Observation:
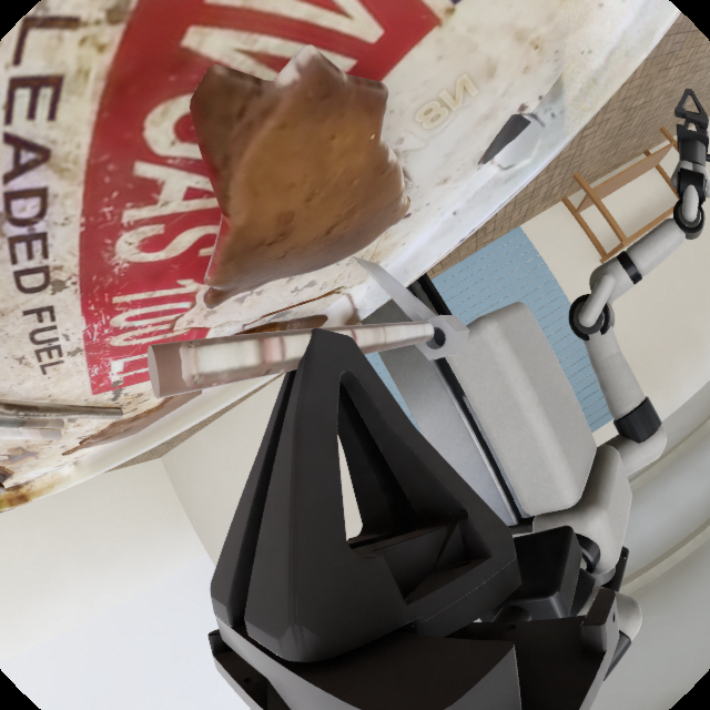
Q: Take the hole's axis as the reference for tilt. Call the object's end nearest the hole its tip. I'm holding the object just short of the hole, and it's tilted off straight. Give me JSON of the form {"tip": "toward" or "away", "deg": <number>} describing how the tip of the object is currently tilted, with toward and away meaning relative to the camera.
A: {"tip": "toward", "deg": 13}
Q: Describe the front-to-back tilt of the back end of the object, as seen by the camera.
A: Leaning away from the camera
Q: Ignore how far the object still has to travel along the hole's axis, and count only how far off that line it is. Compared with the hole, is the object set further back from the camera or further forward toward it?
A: Further back
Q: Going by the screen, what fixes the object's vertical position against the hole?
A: Bring it lower
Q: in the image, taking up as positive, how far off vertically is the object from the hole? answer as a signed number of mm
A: +4 mm
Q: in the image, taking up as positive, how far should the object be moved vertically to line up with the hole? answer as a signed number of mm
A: -4 mm
